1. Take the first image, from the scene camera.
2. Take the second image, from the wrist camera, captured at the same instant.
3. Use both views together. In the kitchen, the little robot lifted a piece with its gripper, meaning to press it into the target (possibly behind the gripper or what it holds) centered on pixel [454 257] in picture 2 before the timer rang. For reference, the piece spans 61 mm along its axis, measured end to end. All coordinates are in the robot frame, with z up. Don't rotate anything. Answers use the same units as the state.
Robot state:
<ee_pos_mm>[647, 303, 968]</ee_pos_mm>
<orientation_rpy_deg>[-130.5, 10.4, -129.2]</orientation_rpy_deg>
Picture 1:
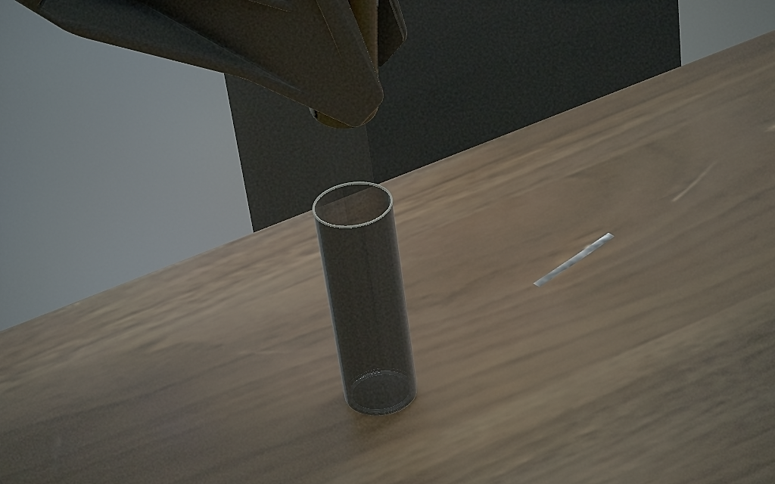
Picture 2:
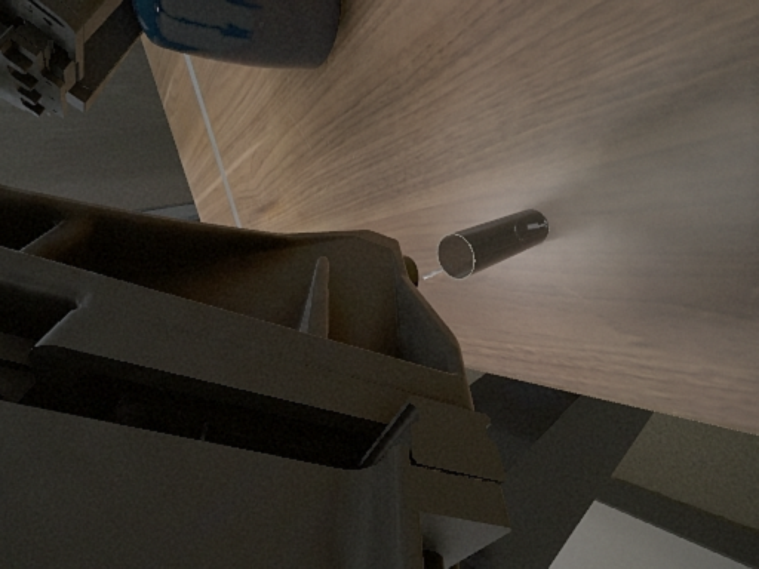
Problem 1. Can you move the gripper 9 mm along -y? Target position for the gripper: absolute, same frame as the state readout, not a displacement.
[647, 294, 968]
